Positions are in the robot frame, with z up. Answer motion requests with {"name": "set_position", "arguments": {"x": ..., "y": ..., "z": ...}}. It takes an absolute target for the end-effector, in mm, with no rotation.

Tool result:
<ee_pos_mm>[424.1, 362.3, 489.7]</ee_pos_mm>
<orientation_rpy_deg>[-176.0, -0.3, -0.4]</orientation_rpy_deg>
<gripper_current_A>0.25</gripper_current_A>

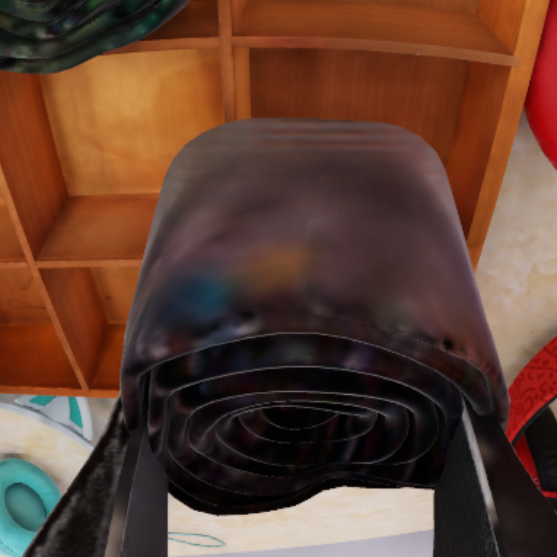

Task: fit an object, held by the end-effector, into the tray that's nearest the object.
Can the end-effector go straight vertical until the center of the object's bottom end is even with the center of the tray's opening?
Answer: {"name": "set_position", "arguments": {"x": 424.1, "y": 362.3, "z": 464.5}}
